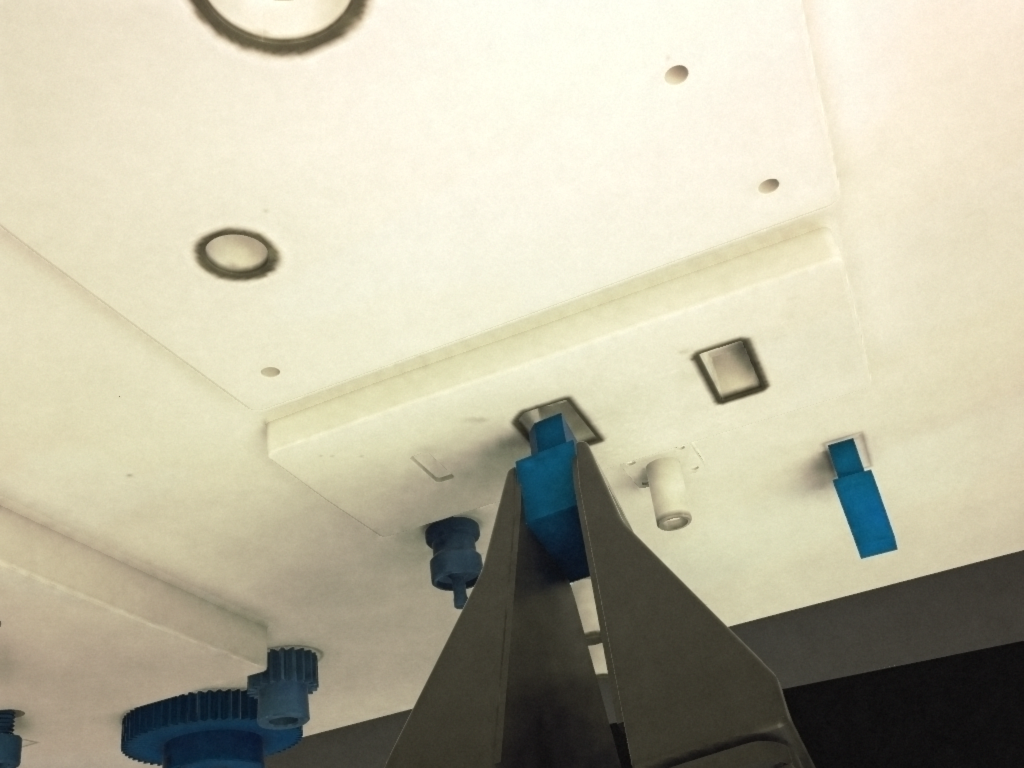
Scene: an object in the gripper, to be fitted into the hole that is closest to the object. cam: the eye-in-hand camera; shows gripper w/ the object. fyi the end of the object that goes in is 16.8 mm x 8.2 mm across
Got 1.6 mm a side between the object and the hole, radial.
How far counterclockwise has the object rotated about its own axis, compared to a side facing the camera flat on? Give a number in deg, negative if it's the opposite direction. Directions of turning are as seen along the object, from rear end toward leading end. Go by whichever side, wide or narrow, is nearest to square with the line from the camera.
+15

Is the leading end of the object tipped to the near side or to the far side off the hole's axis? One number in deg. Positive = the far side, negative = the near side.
+15

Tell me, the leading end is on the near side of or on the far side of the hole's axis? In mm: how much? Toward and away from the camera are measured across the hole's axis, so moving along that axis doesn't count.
0 mm
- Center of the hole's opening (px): [556, 429]
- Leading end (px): [558, 445]
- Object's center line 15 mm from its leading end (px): [567, 500]
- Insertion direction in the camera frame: [-0.13, -0.84, 0.53]
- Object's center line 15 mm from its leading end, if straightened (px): [570, 510]
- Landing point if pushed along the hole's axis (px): [555, 429]
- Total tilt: 15 degrees
